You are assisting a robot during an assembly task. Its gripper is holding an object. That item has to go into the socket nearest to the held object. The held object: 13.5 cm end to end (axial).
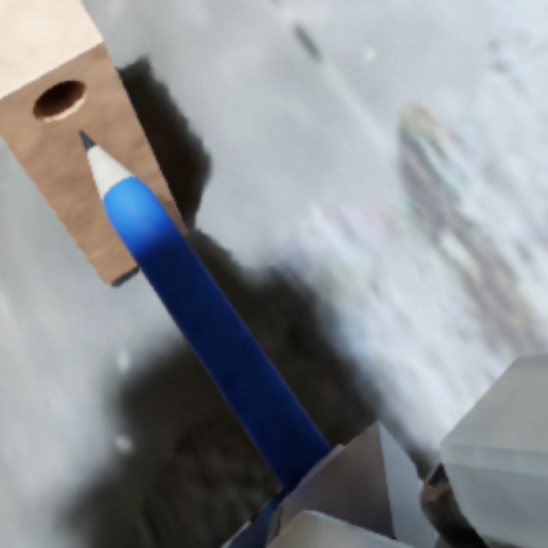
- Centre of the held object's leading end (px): (80, 131)
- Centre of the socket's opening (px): (60, 101)
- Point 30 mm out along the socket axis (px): (156, 273)

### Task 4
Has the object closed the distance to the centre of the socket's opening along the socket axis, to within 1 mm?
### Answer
Yes
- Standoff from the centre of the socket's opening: 0 mm
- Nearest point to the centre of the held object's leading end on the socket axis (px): (60, 101)
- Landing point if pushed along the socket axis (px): (80, 131)

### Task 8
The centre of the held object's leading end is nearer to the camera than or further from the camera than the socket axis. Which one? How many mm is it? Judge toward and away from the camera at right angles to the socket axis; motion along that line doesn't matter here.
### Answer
10 mm further

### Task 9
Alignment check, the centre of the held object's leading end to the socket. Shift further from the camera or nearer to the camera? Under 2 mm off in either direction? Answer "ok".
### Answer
Nearer

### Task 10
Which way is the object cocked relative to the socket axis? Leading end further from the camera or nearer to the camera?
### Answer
Nearer

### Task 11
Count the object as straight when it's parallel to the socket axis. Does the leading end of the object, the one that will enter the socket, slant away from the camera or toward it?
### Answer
toward

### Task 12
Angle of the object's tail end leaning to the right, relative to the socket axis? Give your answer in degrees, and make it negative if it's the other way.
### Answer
4
